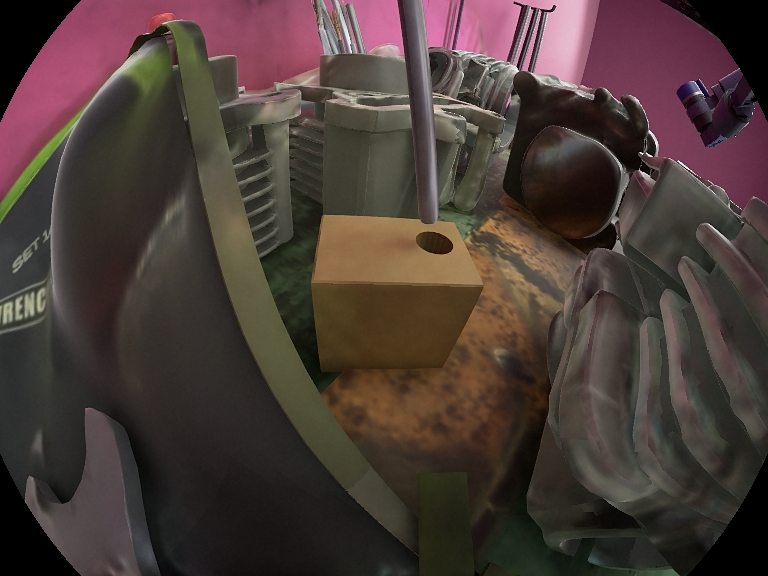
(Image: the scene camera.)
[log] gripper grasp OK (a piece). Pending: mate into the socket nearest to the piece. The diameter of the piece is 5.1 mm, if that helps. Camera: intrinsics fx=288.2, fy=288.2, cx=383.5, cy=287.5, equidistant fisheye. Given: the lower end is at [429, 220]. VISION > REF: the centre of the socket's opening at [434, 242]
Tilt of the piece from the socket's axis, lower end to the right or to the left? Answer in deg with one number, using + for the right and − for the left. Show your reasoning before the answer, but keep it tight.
Lower end at [429, 220]
50 mm back along its center line: [412, 18]
If it were straight, that would be at [470, 23]
The difference has a component of 57.9 px to the left
At about 4.96 px/mm, that's 57.9 / 4.96 = 11.7 mm
Its back end leans asin(11.7 / 50) = 14° that way, so its lower end points to the right
Answer: +14
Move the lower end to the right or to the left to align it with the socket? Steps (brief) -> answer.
Lower end at [429, 220], socket at [434, 242]
Gap along the axis ≈ 7.9 mm
Pushed straight in, it lands at [423, 244]
Its miss has a component of 10.7 px to the left
Scale that way ≈ 3.55 px/mm
Offset = 10.7 / 3.55 = 3.0 mm
Answer: Right
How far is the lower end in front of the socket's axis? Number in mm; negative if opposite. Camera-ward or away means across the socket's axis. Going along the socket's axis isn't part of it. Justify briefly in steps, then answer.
Lower end at [429, 220], socket at [434, 242]
Gap along the axis ≈ 7.9 mm
Pushed straight in, it lands at [423, 244]
Its miss has a component of 4.6 px toward the viewer
Scale that way ≈ 1.97 px/mm
Offset = 4.6 / 1.97 = 2.3 mm
Answer: +2.3
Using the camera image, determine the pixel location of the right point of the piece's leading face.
[438, 220]
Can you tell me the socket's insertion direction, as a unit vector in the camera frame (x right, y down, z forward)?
[-0.11, 0.71, 0.70]
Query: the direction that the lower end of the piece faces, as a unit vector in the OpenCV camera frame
[0.12, 0.73, 0.67]
